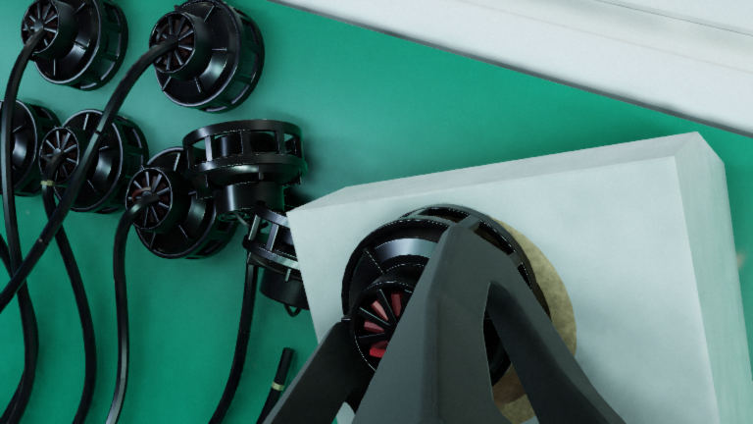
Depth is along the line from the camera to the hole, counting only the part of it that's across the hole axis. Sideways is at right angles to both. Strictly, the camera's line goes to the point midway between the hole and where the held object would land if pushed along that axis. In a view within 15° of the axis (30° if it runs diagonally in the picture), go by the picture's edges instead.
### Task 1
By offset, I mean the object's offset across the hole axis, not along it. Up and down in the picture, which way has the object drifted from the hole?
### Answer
Up
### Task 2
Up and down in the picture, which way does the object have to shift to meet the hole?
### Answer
Down
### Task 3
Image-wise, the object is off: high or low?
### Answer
High
